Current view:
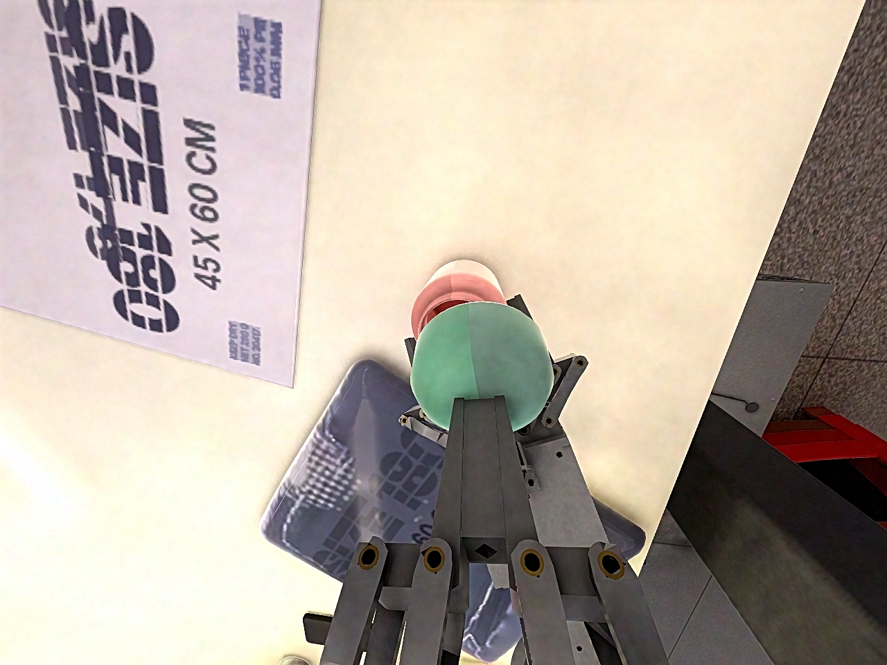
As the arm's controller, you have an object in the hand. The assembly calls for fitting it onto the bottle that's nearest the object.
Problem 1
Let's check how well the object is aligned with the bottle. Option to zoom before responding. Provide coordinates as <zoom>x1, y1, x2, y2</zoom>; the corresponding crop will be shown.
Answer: <zoom>380, 210, 610, 440</zoom>
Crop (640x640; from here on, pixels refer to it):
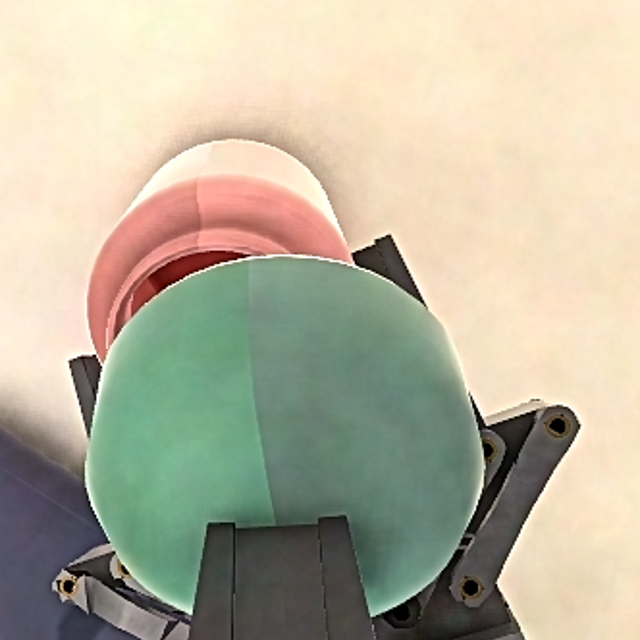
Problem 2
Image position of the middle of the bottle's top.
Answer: (216, 343)
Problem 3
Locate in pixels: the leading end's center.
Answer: (276, 399)
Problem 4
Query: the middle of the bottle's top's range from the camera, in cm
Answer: 20.9 cm
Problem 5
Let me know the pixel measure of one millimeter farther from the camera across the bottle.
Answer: 3.7
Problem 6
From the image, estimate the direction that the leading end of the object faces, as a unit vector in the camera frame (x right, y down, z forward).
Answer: [0.08, -0.57, 0.82]
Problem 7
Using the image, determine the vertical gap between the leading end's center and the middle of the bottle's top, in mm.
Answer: 38.0 mm
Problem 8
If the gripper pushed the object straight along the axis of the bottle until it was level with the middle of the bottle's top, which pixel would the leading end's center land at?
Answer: (273, 339)
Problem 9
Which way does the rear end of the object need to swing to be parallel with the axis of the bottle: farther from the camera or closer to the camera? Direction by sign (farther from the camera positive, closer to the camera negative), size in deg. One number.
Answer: -15
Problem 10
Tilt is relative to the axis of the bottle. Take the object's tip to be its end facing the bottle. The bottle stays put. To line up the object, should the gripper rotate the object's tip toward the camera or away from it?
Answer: Rotate the tip 15° away from the camera.
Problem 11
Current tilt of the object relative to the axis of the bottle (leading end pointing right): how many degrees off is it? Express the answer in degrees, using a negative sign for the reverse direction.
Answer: -1
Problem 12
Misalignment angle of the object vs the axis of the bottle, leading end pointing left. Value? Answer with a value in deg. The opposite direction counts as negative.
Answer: +1
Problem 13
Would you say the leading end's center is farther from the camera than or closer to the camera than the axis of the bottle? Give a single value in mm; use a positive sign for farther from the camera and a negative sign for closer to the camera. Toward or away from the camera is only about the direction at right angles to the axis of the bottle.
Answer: -1.9
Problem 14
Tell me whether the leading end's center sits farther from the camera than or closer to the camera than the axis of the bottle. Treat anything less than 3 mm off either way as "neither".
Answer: neither
